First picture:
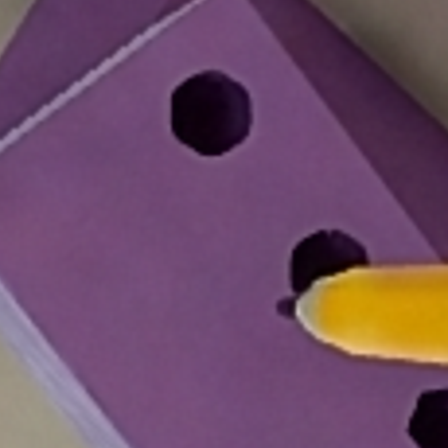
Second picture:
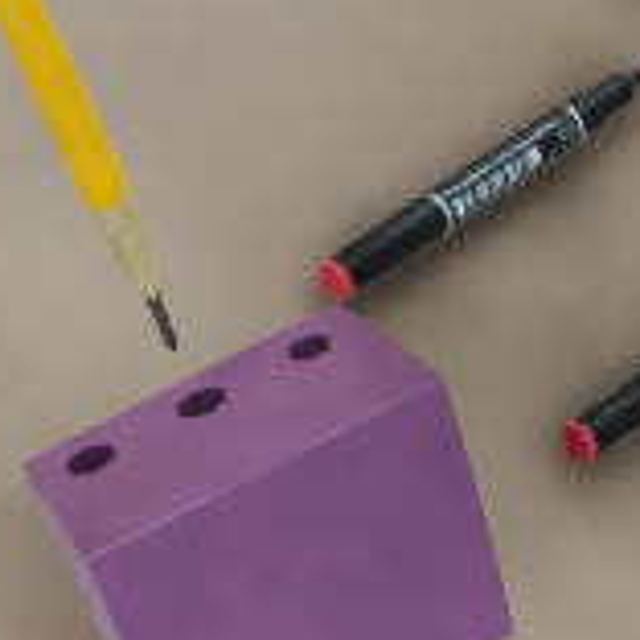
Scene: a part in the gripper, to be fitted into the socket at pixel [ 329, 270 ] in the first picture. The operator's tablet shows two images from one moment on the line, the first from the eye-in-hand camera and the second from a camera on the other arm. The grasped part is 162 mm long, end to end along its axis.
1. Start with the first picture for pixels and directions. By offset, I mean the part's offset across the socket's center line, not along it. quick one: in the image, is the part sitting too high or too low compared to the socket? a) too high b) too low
b
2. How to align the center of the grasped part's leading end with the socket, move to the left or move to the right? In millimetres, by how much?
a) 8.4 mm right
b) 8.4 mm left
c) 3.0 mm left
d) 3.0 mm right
a
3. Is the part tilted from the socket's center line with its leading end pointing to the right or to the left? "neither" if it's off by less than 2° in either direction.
neither
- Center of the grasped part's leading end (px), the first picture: (282, 307)
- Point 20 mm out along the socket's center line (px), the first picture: (380, 270)
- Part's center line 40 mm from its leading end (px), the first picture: (404, 313)
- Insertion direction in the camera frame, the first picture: [-0.28, 0.02, 0.96]
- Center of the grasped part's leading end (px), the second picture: (174, 349)
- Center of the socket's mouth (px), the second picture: (200, 403)
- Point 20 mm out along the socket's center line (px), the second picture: (155, 295)
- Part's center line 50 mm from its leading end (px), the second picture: (40, 51)
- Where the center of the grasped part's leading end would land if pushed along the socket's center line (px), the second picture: (207, 428)
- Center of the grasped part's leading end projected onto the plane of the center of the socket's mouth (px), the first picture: (251, 305)
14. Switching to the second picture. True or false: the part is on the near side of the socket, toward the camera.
True
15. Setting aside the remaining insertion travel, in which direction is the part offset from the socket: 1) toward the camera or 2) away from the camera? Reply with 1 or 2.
1
